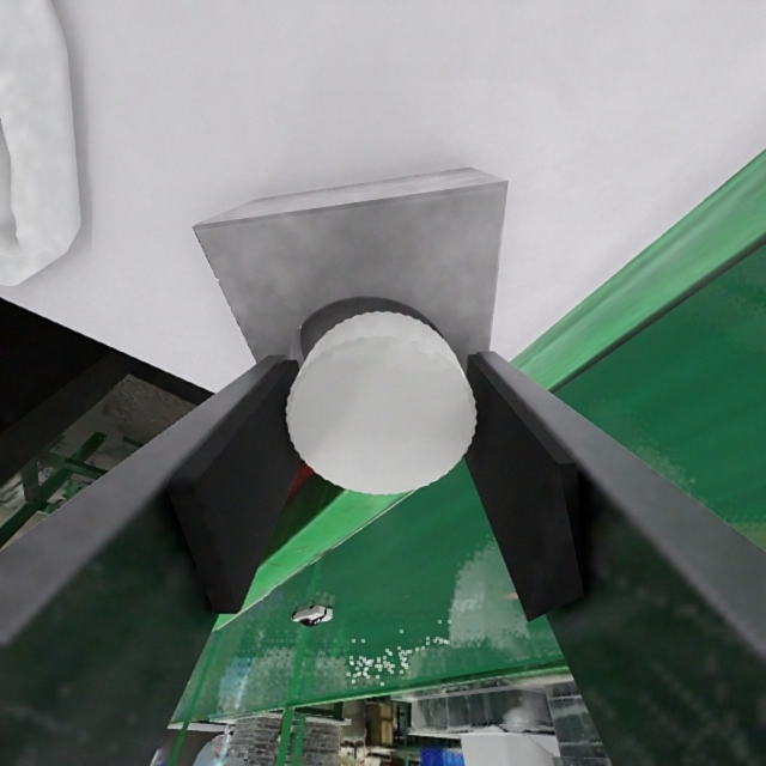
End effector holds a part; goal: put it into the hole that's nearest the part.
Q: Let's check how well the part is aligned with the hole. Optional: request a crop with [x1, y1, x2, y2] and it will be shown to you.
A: [180, 210, 520, 550]
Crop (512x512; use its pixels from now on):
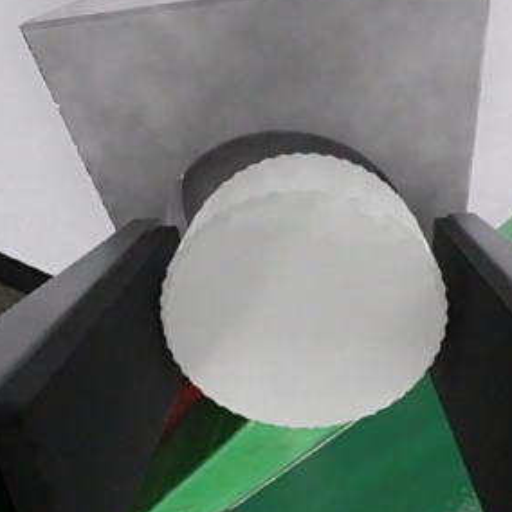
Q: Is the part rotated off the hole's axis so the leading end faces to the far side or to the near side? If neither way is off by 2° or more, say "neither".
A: Far side
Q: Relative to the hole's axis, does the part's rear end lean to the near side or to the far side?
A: Near side
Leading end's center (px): (305, 265)
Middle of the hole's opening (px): (286, 244)
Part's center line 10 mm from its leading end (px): (304, 296)
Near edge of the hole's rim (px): (294, 130)
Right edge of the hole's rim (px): (405, 255)
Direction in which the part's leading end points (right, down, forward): [0.01, -0.46, 0.89]
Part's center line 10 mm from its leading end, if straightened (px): (302, 307)
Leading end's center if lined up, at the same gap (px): (284, 264)
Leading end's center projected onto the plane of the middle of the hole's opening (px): (306, 245)
